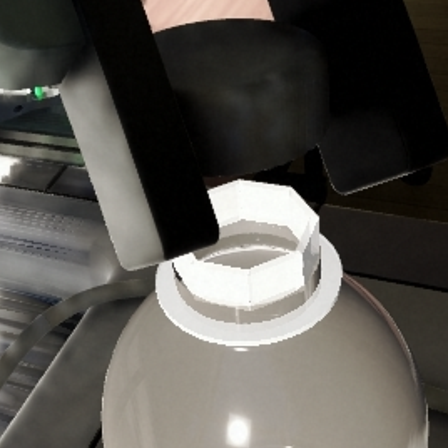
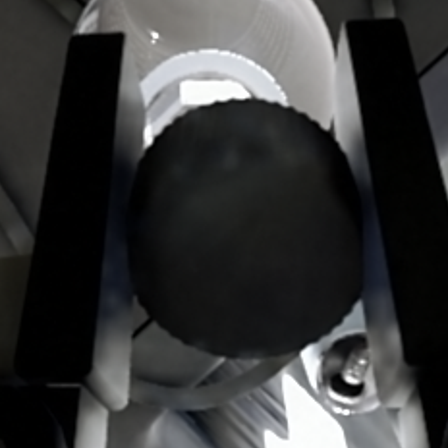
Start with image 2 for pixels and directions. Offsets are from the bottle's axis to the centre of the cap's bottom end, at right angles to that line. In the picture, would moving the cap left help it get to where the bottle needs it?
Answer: Yes

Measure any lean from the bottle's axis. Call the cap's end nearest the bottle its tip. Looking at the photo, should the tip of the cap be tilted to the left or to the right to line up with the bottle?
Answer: To the left.

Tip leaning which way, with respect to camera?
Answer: Toward the camera.

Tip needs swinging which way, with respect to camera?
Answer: Away from the camera.

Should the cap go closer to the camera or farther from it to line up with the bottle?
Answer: Farther

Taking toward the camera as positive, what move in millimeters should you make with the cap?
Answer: -4 mm

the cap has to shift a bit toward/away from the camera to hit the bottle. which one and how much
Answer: away, 4 mm
